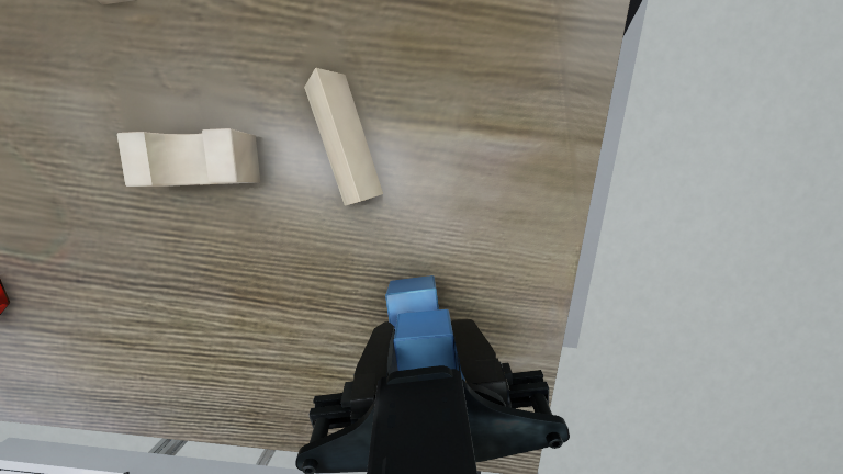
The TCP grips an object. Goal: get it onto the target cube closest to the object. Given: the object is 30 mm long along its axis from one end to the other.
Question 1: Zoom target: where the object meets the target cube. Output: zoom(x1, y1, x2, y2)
zoom(340, 240, 510, 410)
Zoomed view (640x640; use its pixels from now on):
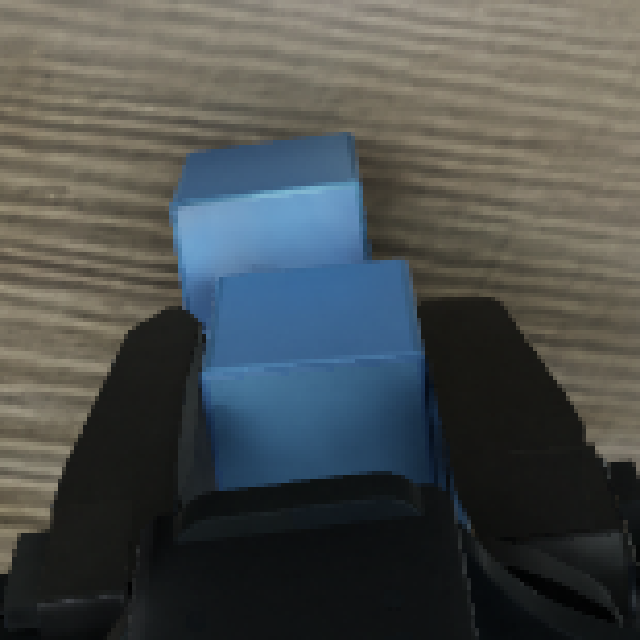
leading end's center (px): (321, 350)
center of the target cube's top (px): (276, 285)
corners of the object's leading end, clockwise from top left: (214, 273), (407, 254), (424, 424), (237, 442)
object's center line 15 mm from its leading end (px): (322, 402)
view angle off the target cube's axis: 21.8 deg
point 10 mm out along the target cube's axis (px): (275, 311)
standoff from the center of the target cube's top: 3.1 mm
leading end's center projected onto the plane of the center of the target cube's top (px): (320, 341)
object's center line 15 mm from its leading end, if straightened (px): (322, 395)
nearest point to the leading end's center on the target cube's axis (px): (276, 293)

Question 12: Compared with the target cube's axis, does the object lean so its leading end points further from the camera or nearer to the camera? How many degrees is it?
nearer, 3.8 deg

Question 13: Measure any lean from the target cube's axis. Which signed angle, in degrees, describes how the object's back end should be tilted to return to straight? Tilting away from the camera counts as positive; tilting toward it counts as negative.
-3.8°

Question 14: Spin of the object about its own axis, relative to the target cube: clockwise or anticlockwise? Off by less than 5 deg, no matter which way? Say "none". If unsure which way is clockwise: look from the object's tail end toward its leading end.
none

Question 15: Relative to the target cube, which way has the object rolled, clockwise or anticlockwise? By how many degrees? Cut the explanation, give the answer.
clockwise, 1.0 deg

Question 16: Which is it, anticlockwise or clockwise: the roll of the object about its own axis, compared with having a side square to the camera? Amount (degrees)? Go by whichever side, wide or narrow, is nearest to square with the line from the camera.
anticlockwise, 5.0 deg

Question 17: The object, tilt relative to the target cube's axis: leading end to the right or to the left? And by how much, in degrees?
right, 0.2 deg

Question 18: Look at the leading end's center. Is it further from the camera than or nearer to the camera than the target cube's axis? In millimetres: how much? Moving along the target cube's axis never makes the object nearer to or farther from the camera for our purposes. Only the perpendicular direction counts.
further, 9.0 mm

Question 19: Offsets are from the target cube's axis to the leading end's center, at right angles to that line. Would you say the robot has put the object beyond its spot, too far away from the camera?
Yes
